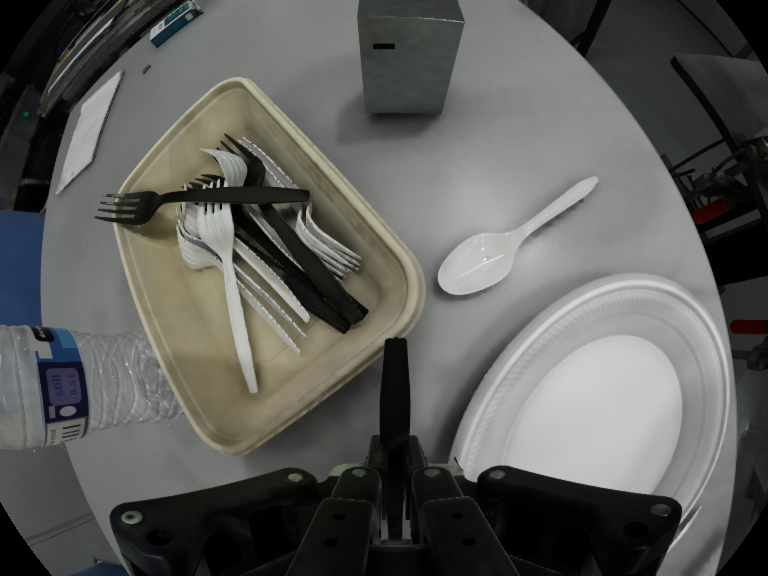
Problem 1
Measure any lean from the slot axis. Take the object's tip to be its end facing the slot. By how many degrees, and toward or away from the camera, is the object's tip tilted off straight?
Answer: 12 degrees, toward the camera.
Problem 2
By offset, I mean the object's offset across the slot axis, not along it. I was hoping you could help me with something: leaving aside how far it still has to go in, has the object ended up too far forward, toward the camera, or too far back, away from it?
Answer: forward
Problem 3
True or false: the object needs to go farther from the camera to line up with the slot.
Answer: True
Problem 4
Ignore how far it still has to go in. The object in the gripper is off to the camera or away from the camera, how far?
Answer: To the camera, 2.8 mm.
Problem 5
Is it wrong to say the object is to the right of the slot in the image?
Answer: No
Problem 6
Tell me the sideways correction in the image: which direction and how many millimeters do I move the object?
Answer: Left, 4.2 mm
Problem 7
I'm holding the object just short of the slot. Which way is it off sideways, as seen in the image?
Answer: Right.
